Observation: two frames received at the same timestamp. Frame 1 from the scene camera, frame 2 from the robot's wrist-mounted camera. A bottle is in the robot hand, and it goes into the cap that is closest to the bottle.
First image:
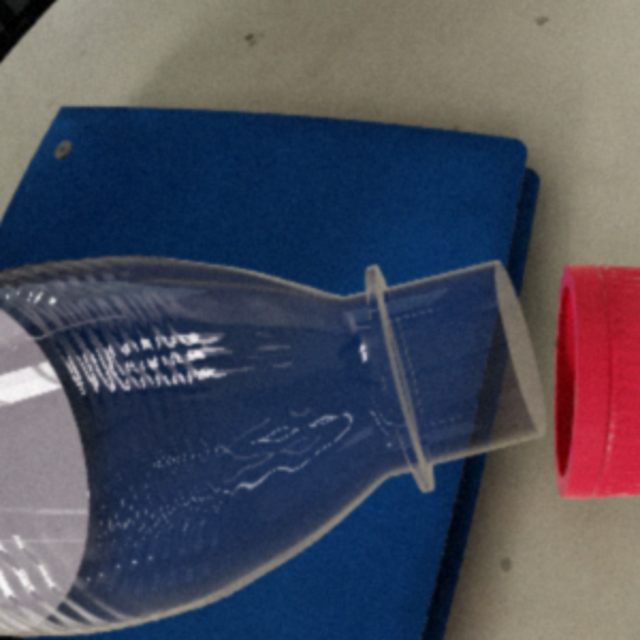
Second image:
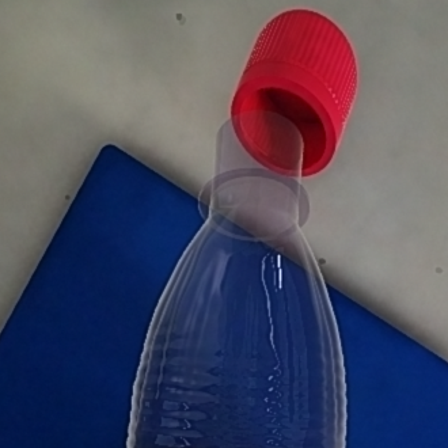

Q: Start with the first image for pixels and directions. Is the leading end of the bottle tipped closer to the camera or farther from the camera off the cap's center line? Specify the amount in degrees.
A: farther, 6°

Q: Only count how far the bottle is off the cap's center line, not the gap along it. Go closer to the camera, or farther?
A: Closer.

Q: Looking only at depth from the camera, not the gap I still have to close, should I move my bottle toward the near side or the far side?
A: Toward the near side.

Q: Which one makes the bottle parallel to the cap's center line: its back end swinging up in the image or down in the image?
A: up

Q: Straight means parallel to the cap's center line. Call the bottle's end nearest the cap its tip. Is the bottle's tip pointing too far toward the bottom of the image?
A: No

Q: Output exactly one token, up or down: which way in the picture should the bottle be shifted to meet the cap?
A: down

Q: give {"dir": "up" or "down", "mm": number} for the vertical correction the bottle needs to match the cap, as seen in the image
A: {"dir": "down", "mm": 4.4}
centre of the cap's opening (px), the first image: (564, 381)
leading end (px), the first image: (519, 348)
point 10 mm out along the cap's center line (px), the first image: (490, 379)
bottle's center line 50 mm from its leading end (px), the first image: (187, 426)
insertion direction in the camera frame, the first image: [0.99, 0.01, -0.13]
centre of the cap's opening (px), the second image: (282, 133)
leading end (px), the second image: (258, 149)
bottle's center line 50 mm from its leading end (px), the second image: (244, 326)
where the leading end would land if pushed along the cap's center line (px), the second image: (266, 128)
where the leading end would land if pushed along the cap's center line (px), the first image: (563, 348)
